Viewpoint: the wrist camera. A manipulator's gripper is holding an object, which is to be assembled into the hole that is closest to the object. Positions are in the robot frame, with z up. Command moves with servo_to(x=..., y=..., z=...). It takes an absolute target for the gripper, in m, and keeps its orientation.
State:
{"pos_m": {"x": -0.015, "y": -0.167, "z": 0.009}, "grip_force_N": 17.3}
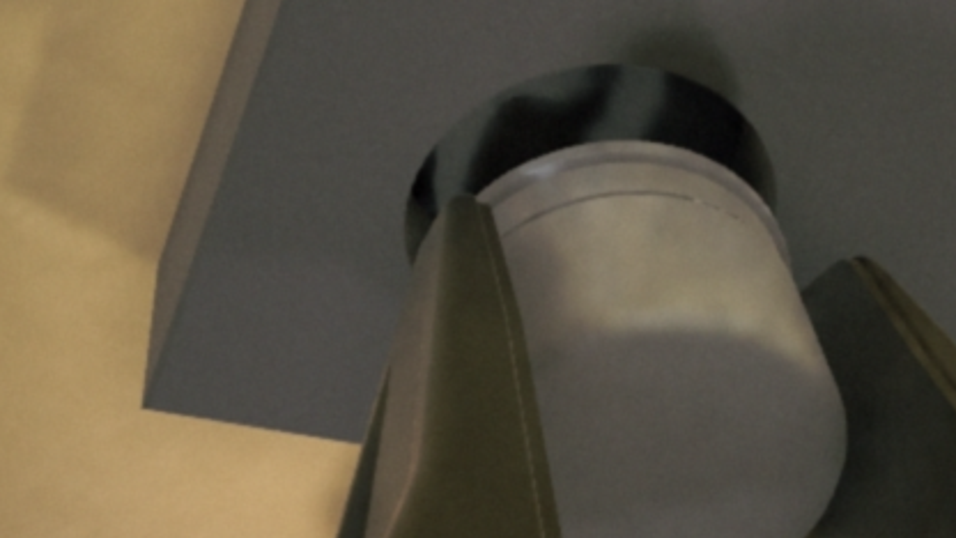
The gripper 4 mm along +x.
servo_to(x=-0.011, y=-0.167, z=0.009)
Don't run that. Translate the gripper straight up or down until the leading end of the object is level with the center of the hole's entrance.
servo_to(x=-0.015, y=-0.167, z=0.003)
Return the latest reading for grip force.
17.3 N
